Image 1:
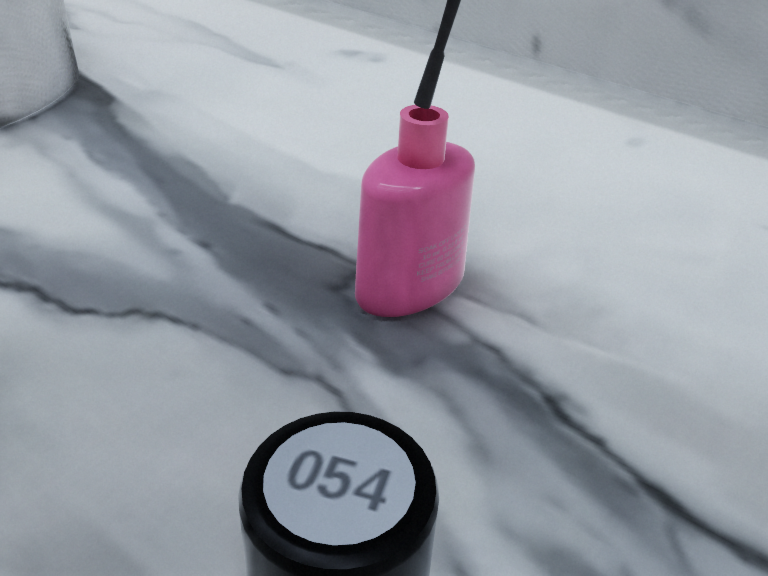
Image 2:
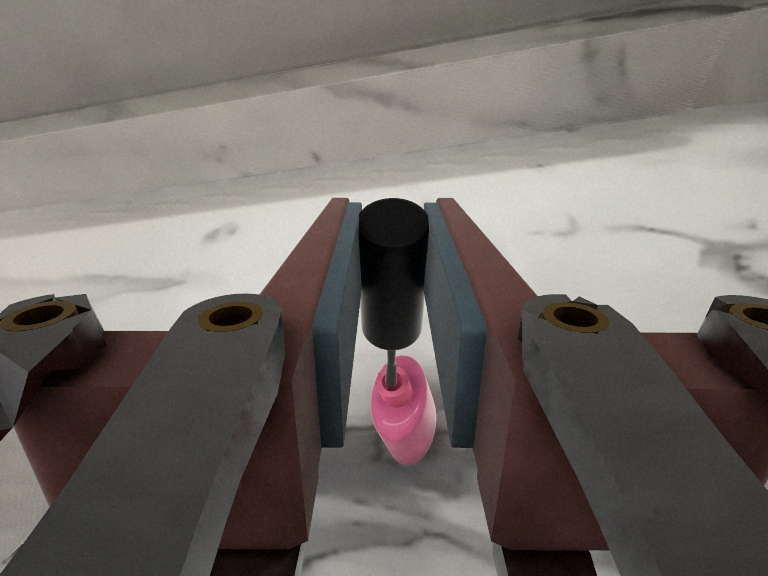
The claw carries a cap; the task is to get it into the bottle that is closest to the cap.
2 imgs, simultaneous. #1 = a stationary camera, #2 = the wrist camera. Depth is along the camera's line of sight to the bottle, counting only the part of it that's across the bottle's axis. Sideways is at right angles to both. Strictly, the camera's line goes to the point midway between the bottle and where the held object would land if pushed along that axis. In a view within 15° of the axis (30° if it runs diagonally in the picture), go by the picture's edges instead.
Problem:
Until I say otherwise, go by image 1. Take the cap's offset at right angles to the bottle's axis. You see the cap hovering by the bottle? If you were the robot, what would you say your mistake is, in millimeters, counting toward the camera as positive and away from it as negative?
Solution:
+1 mm
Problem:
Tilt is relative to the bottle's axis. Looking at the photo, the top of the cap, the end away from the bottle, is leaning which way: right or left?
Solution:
right
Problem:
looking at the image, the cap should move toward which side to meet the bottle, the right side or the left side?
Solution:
the right side
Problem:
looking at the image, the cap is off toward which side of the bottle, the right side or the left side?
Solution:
the left side
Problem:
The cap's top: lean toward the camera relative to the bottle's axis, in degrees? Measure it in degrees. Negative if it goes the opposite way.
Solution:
0
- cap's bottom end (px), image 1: x=422, y=104
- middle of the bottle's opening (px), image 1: x=424, y=114
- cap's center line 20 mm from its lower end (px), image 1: x=448, y=17
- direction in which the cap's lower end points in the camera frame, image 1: [-0.25, 0.76, 0.60]
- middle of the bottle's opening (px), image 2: x=392, y=381
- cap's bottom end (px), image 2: x=391, y=382
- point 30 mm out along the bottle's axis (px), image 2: x=374, y=342
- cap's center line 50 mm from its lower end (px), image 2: x=392, y=286
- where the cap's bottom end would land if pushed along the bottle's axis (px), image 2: x=392, y=385
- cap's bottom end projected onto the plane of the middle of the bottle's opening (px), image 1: x=421, y=116
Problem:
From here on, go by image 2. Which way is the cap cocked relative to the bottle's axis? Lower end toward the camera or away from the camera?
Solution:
toward
